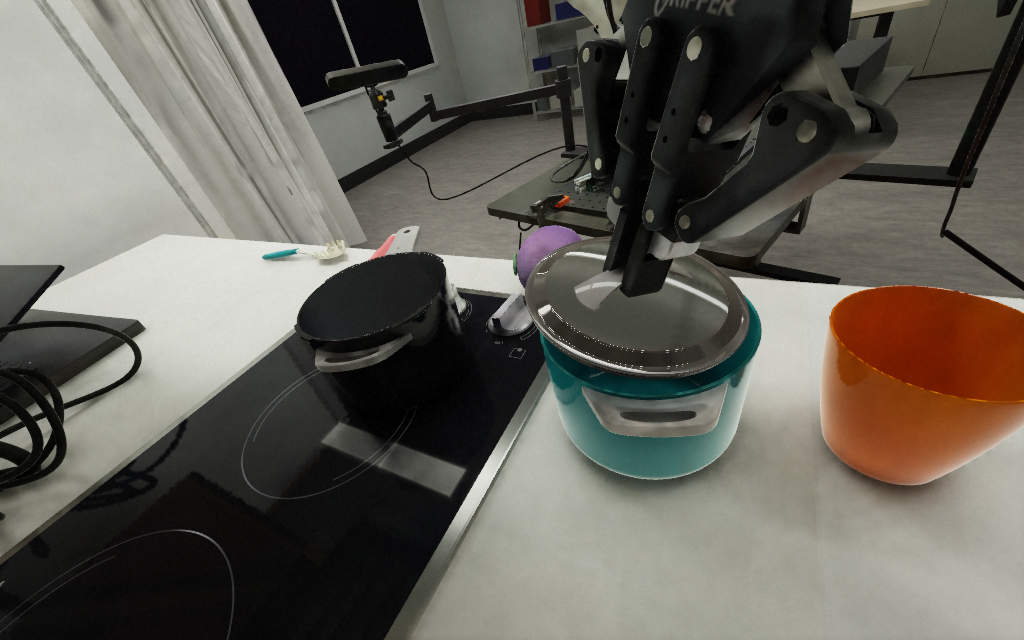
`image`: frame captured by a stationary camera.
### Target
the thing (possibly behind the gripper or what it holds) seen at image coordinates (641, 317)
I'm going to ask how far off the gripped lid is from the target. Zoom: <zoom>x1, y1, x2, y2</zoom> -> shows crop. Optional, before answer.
<zoom>530, 150, 940, 560</zoom>
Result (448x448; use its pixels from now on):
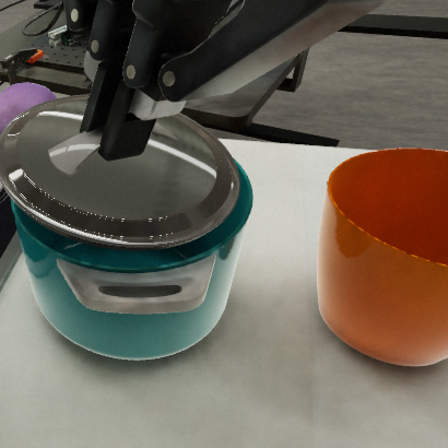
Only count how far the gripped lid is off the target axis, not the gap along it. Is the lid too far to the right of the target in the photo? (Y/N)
N
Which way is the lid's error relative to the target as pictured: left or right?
Left
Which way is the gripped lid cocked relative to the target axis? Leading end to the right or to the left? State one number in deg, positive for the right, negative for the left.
-11
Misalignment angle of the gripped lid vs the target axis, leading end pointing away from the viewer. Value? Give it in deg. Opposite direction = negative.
+3
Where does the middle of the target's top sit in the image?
(122, 183)
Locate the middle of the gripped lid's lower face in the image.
(110, 163)
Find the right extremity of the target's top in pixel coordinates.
(251, 180)
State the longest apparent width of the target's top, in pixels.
243
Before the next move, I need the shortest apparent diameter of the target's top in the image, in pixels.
146
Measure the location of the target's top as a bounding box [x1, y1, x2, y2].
[10, 124, 253, 270]
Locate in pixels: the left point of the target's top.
(11, 185)
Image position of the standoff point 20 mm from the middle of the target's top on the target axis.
(121, 150)
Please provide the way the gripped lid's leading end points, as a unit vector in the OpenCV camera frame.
[0.03, 0.74, 0.67]
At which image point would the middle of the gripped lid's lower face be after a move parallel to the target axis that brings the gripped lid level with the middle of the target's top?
(110, 183)
